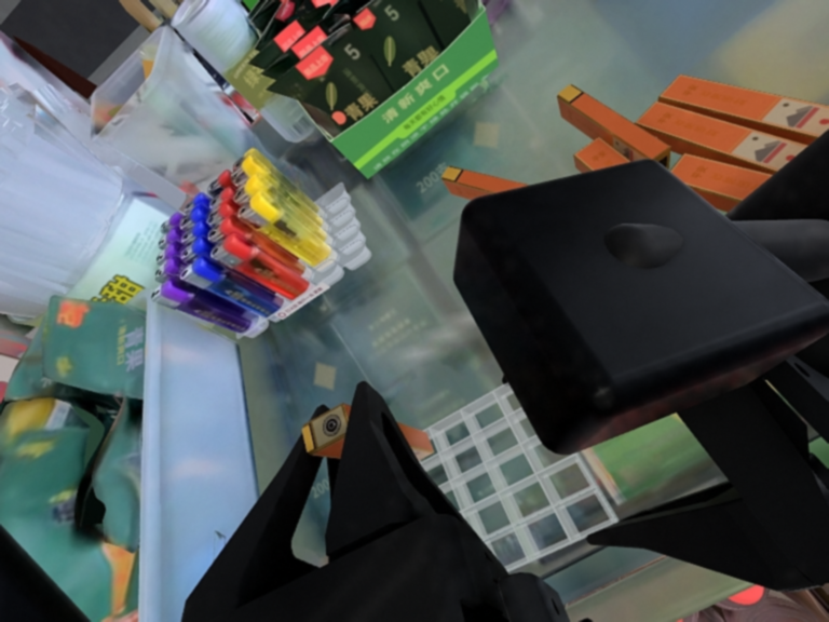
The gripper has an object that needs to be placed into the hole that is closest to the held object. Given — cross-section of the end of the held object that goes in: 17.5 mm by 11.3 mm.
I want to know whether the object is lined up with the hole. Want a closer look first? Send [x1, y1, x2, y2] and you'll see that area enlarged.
[370, 390, 480, 500]
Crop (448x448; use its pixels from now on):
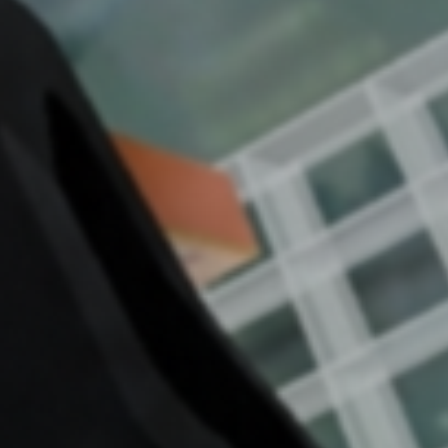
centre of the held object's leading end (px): [186, 242]
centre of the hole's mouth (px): [195, 241]
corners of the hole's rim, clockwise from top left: [120, 227], [234, 160], [274, 256], [155, 323]
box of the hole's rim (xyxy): [120, 160, 274, 323]
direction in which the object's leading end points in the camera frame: [0.38, 0.39, 0.84]
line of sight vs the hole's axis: 28°
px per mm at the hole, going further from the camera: 7.0
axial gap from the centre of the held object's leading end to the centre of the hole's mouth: 1.5 mm
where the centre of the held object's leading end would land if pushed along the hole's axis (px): [192, 244]
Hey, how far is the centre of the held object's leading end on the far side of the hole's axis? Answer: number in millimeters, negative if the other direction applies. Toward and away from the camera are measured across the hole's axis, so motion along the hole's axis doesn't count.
0.4
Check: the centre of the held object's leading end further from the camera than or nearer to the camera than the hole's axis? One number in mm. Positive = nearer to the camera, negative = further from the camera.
-0.4
